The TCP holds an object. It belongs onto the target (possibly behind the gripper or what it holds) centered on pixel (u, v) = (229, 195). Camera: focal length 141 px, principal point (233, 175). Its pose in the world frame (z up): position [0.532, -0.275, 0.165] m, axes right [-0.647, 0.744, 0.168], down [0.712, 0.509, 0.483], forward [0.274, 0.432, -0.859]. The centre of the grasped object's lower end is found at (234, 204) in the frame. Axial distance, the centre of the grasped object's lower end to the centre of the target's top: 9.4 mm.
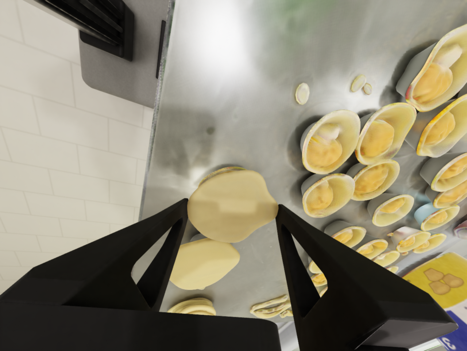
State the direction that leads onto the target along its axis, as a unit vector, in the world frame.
[0.00, 0.00, -1.00]
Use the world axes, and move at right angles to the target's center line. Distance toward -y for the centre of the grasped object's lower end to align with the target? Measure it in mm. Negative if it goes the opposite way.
3.6
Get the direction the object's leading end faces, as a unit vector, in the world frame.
[-0.13, 0.16, -0.98]
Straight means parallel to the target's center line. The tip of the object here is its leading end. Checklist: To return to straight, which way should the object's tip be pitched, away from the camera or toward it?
The tip should be pitched 3° toward the camera.
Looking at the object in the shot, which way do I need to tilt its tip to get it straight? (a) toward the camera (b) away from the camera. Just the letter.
a
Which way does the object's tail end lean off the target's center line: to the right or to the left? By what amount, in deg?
Left, 11 degrees
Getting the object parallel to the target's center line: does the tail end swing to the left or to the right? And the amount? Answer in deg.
Right, 11 degrees
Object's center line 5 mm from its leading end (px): (234, 208)
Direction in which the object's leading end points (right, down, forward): [0.03, -0.48, 0.87]
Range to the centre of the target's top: 12.2 cm
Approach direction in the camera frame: [-0.17, -0.48, 0.86]
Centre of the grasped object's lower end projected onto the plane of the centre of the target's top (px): (233, 196)
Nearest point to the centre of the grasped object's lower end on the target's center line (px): (231, 202)
